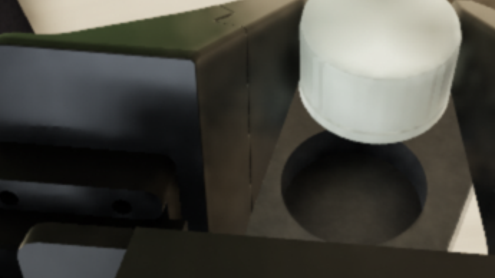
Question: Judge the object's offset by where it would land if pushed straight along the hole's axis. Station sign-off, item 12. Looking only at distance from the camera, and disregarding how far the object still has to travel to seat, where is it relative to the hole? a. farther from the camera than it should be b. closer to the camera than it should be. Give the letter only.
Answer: a

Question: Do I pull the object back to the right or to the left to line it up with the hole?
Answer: left

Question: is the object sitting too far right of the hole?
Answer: yes

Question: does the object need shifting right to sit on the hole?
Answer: no
